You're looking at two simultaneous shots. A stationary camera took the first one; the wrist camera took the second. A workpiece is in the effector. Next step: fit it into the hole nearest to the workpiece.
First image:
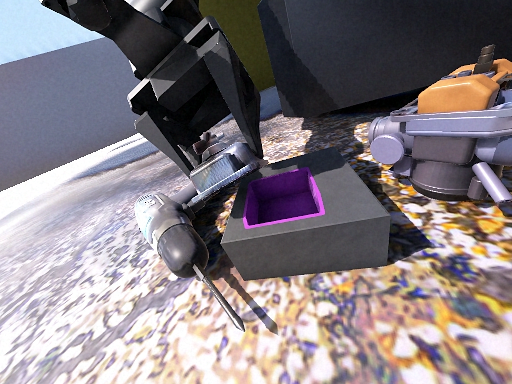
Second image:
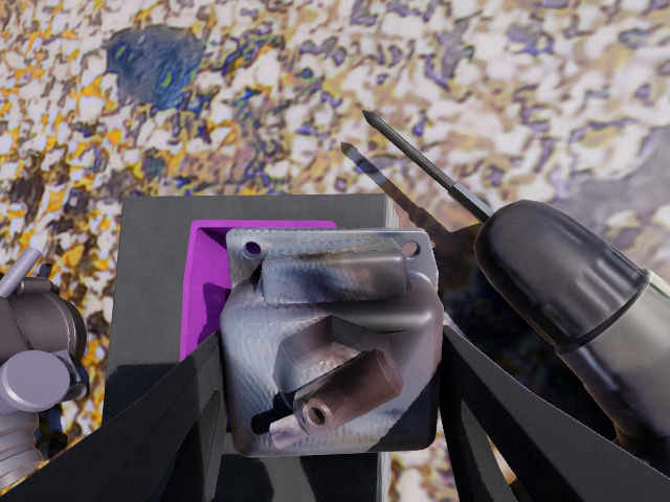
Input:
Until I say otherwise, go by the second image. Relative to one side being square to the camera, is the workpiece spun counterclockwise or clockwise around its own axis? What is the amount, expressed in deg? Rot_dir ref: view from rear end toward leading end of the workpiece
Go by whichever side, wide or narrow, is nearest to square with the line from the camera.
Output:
2° clockwise
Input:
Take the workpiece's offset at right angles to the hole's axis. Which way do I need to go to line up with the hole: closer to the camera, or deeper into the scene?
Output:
Deeper into the scene.
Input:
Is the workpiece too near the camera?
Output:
Yes
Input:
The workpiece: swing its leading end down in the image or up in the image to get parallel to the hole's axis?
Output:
Down
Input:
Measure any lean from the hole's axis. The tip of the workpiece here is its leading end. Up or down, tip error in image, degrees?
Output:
Up 25°
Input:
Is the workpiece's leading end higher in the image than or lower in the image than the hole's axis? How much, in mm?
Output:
11.5 mm lower
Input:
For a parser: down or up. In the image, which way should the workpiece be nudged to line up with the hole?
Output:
up
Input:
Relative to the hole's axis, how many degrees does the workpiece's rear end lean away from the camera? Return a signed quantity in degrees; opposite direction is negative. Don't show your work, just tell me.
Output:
-8
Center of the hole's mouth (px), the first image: [278, 193]
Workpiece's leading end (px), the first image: [235, 182]
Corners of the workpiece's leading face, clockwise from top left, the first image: [188, 208], [253, 170], [271, 163], [225, 189]
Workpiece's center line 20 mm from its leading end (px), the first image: [224, 162]
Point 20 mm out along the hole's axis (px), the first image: [272, 174]
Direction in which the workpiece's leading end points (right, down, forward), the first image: [0.49, 0.87, 0.08]
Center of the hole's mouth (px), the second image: [260, 320]
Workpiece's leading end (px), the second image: [335, 338]
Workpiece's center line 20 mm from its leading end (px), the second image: [336, 377]
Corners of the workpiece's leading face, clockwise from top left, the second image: [226, 227], [444, 226], [427, 431], [242, 433]
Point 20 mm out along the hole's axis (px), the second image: [233, 325]
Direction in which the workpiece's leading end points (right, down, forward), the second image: [-0.01, -0.28, 0.96]
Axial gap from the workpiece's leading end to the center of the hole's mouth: 20.2 mm
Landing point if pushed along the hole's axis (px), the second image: [349, 331]
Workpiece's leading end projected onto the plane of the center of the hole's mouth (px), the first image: [243, 200]
